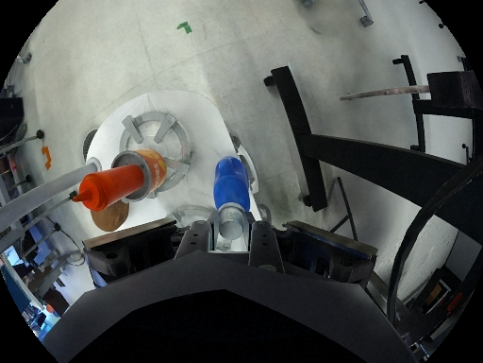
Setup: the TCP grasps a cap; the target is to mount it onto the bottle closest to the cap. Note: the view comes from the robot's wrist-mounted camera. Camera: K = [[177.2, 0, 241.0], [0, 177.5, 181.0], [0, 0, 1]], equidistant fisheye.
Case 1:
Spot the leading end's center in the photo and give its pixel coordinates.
(231, 214)
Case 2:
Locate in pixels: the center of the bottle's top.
(231, 203)
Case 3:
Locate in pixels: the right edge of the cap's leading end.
(245, 214)
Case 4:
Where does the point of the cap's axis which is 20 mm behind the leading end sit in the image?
(231, 227)
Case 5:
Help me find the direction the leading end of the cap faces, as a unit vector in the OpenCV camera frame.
[-0.03, -0.35, 0.93]
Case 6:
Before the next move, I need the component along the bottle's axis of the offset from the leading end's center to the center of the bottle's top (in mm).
23.4 mm
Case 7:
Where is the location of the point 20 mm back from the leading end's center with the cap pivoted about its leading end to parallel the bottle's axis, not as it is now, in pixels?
(231, 226)
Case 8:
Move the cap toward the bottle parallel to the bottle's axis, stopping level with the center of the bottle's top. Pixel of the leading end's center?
(231, 204)
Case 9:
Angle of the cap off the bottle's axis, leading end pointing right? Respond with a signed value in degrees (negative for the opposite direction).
+1
